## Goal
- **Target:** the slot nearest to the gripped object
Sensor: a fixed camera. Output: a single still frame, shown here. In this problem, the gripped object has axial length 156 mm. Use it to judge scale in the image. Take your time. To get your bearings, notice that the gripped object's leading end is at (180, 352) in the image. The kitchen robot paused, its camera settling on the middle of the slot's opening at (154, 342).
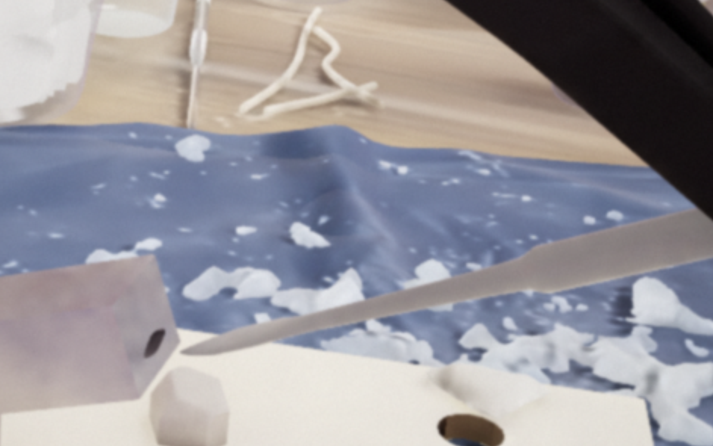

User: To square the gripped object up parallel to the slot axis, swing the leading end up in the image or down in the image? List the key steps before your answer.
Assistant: Leading end at (180, 352)
50 mm back along its center line: (539, 273)
If it were straight, that would be at (573, 306)
The difference has a component of 35.5 px up in the image
At about 8.86 px/mm, that's 35.5 / 8.86 = 4.0 mm
Its back end leans asin(4.0 / 50) = 5° that way, so its leading end points down in the image
=> Up
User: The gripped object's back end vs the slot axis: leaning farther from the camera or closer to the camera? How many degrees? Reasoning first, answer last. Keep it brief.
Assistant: If it were straight, the gripped object would be seen about 67° from end-on
It's seen about 54° from end-on
Its back end leans 67 - 54 = 13° closer to the camera, so its leading end points farther from the camera
=> 13 degrees closer
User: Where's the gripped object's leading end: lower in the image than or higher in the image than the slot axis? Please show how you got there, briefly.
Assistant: Leading end at (180, 352), slot at (154, 342)
Gap along the axis ≈ 3.2 mm
Pushed straight in, it lands at (158, 354)
Its miss has a component of 12.6 px down in the image
Scale that way ≈ 7.71 px/mm
Offset = 12.6 / 7.71 = 1.6 mm
=> Lower
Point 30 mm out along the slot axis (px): (377, 315)
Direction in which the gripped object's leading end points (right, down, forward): [-0.78, 0.22, 0.58]
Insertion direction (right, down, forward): [-0.91, 0.14, 0.40]
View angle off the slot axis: 66 degrees
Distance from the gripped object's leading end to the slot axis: 1.8 mm
